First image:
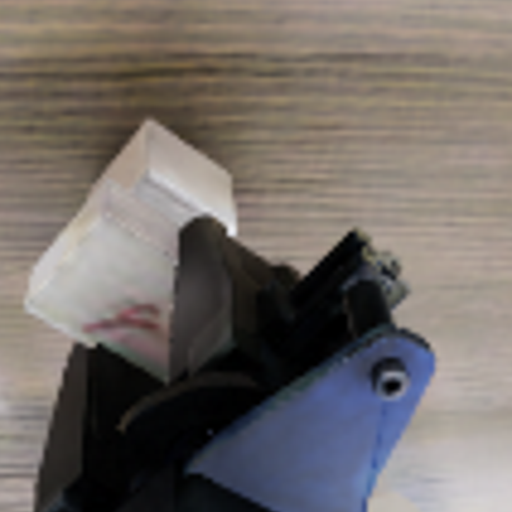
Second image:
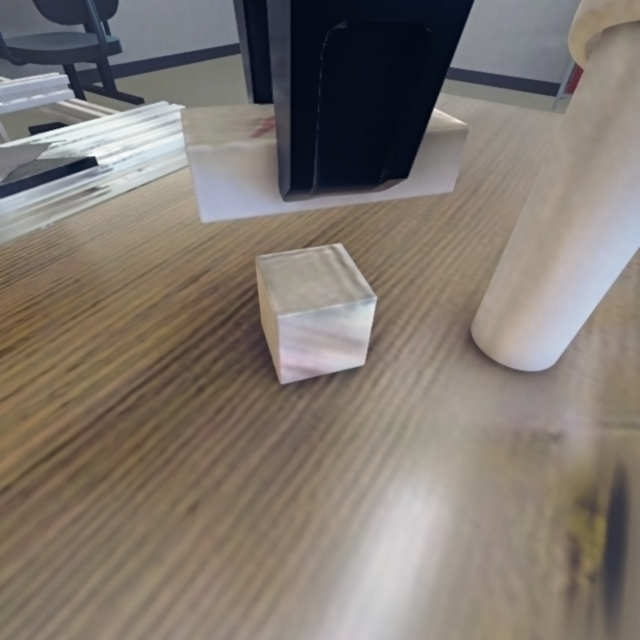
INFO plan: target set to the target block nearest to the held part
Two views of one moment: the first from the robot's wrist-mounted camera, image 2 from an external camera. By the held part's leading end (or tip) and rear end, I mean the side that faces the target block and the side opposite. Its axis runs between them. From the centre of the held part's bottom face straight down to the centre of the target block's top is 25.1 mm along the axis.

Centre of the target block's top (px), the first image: (158, 240)
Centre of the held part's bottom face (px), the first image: (178, 294)
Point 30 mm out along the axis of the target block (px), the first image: (157, 314)
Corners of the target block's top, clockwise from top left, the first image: (146, 168), (240, 230), (169, 305), (78, 249)
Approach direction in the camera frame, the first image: [0.01, -0.51, 0.86]
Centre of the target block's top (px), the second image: (312, 274)
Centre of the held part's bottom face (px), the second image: (318, 182)
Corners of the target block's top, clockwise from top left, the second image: (253, 254), (342, 241), (378, 297), (274, 317)
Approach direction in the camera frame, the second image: [-0.03, 0.72, 0.70]
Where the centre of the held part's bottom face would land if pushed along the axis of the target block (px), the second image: (316, 264)
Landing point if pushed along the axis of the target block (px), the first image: (177, 233)
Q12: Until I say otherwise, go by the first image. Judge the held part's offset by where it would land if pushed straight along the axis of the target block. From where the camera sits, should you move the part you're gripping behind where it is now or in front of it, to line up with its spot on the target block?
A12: Behind
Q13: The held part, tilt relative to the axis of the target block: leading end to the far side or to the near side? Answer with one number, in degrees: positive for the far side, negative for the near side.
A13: 1
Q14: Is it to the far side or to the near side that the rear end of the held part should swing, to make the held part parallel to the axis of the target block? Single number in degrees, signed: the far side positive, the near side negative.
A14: 1
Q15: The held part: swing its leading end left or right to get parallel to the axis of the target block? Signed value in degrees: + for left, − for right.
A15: -1
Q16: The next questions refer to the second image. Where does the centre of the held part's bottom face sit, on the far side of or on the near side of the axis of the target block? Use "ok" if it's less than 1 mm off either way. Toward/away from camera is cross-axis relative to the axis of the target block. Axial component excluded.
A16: Far side
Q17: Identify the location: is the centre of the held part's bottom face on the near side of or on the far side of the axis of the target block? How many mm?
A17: Far side, 5.1 mm
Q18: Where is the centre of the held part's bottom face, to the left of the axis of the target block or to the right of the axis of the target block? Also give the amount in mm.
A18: Right, 1.0 mm
